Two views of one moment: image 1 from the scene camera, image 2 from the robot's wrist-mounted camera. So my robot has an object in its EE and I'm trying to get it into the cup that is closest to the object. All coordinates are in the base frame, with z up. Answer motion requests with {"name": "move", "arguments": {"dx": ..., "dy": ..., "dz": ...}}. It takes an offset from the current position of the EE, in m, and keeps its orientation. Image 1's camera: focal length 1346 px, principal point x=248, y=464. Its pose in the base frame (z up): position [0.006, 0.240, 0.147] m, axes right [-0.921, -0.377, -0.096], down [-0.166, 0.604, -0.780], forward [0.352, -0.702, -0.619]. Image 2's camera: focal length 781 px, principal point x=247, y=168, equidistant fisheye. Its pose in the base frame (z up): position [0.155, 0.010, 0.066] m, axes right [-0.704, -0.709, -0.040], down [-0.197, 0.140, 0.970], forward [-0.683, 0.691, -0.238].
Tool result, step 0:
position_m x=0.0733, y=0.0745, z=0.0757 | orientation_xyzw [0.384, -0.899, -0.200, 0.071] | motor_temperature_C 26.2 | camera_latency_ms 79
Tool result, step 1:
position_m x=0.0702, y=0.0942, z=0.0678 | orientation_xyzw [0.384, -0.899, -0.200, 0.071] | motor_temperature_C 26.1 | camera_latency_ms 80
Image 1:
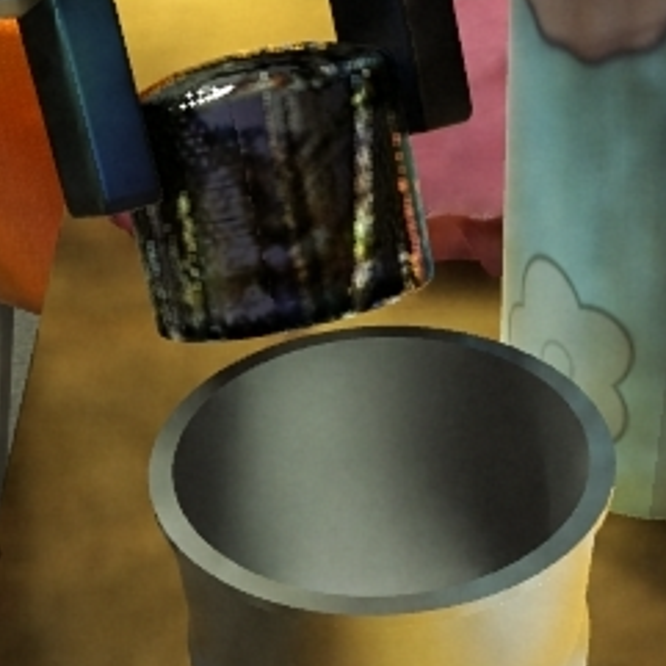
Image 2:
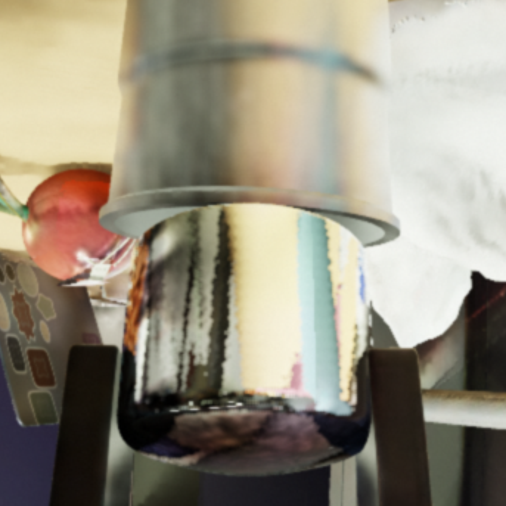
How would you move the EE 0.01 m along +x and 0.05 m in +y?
{"name": "move", "arguments": {"dx": 0.0100, "dy": 0.0500, "dz": 0.0000}}
